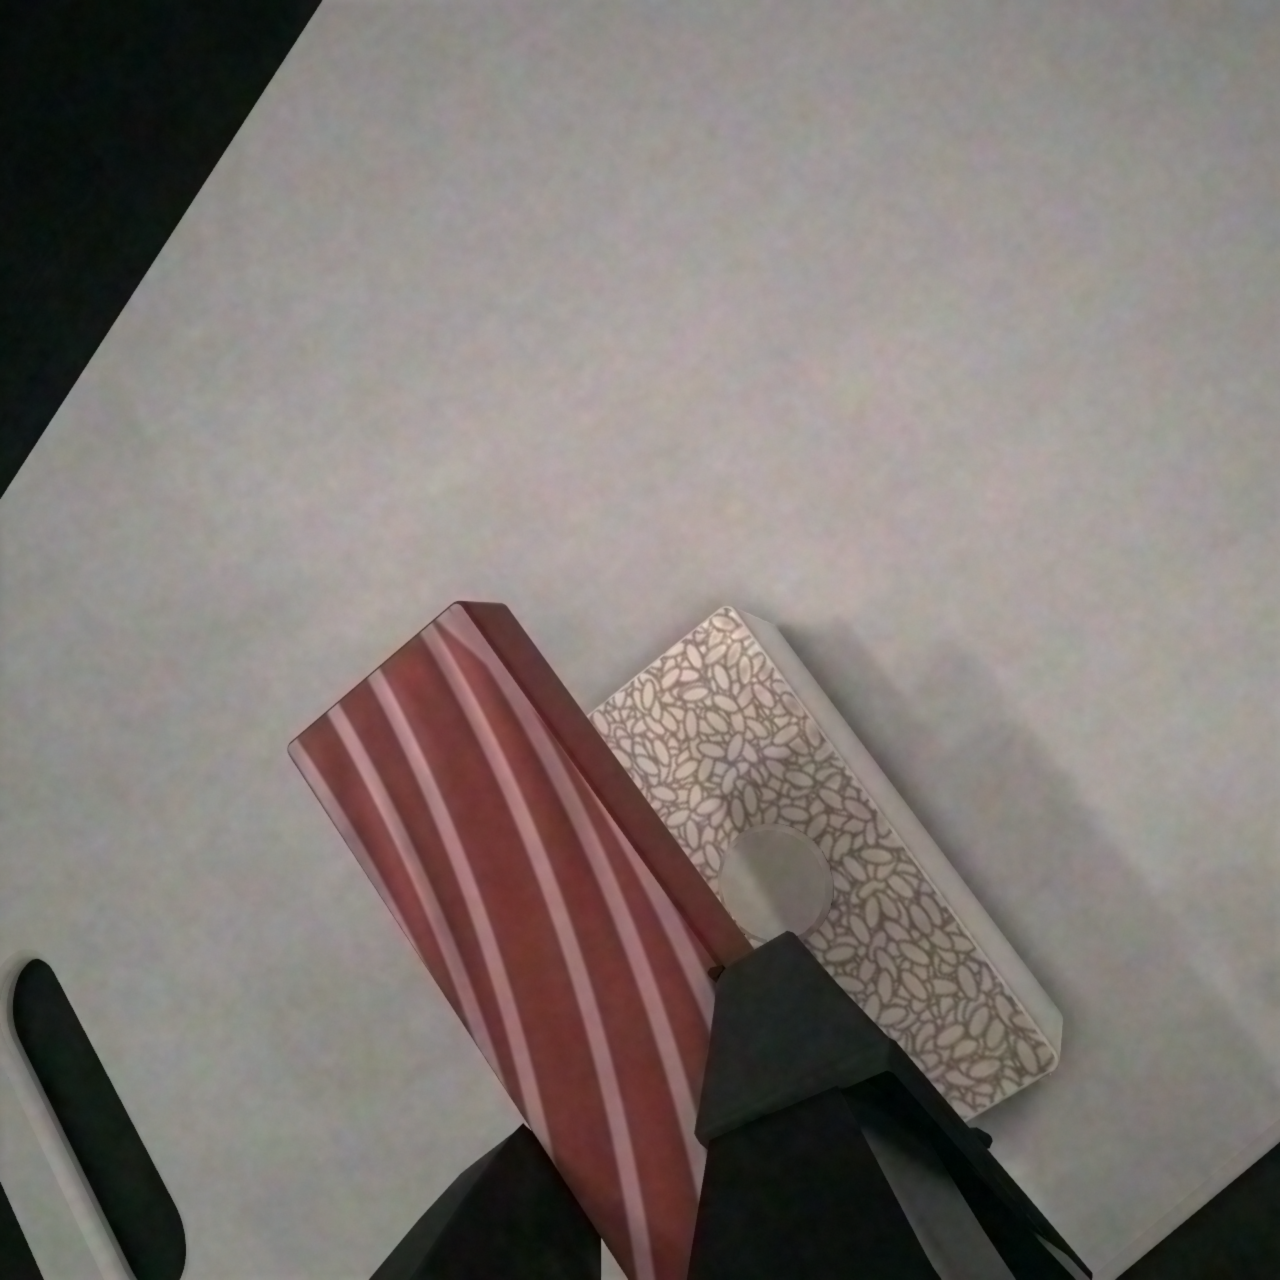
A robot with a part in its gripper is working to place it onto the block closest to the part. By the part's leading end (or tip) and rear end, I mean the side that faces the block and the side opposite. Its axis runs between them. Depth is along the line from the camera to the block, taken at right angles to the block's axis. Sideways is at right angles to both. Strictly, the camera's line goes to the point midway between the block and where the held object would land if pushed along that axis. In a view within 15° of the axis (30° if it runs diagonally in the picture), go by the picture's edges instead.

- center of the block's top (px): x=771, y=884
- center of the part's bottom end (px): x=630, y=974
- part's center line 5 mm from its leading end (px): x=613, y=992
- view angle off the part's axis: 27°
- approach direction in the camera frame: [0.42, 0.11, 0.90]
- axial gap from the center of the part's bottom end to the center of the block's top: 37 mm
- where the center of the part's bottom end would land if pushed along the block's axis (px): x=750, y=917
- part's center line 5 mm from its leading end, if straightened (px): x=607, y=985

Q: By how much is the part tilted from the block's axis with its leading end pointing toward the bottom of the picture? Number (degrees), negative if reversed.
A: -9

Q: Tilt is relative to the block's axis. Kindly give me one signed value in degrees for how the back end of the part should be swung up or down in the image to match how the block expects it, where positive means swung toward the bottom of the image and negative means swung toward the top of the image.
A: -9°

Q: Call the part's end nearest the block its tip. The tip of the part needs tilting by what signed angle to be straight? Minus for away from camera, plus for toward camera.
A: +3°

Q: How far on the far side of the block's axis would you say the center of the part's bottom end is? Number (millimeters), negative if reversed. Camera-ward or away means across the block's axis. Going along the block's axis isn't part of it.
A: 5
